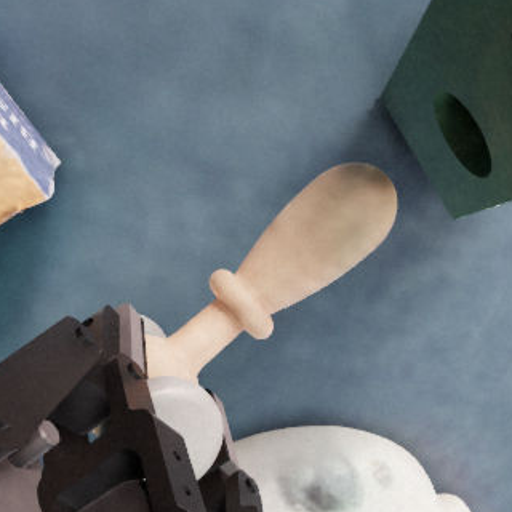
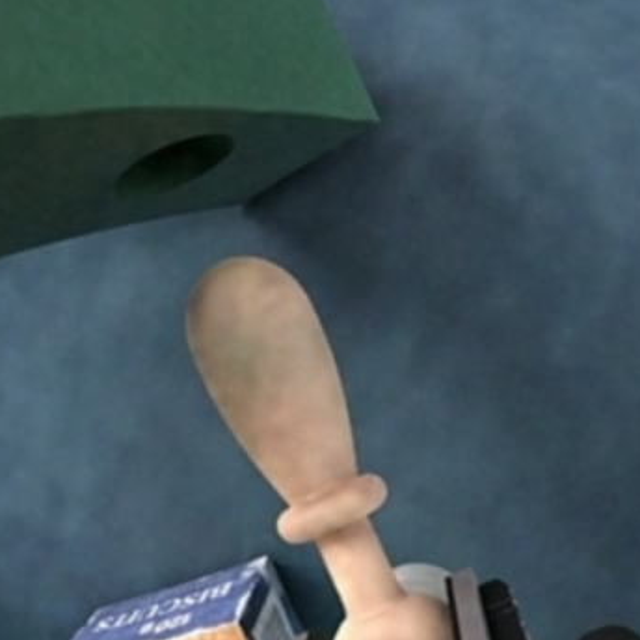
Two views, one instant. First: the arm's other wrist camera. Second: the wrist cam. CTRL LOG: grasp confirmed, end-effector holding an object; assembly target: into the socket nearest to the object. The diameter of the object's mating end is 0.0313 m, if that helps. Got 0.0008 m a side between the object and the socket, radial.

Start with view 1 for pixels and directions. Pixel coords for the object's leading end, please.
(385, 178)
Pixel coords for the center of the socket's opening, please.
(461, 135)
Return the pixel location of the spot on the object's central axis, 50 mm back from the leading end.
(277, 272)
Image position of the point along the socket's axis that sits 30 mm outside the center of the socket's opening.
(385, 182)
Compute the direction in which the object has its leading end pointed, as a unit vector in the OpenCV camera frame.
[0.75, -0.65, 0.13]
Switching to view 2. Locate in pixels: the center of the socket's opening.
(172, 168)
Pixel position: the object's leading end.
(223, 265)
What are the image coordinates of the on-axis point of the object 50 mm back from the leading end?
(303, 446)
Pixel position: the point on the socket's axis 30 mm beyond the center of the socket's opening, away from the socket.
(217, 273)
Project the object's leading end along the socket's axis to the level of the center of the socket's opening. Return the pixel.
(183, 169)
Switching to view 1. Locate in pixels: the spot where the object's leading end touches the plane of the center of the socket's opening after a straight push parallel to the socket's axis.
(456, 135)
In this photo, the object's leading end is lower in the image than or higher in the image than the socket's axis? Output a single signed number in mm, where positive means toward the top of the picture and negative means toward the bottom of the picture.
1.0
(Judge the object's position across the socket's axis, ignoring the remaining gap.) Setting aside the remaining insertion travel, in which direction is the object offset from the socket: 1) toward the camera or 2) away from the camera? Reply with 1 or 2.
2
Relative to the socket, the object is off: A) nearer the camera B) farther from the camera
B
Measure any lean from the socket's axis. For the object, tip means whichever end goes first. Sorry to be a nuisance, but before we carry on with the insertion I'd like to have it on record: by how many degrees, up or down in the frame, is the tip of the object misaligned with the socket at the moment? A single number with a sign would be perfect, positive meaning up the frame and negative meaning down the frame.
+9.2°
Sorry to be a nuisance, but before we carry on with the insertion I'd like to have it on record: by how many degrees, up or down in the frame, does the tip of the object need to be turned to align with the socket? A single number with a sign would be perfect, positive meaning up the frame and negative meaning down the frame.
-9.2°
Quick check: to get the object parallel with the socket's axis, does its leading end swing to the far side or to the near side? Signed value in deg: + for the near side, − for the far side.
10.3
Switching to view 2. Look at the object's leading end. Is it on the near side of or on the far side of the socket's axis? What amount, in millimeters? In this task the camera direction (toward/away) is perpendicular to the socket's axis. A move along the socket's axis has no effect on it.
far side, 4.2 mm
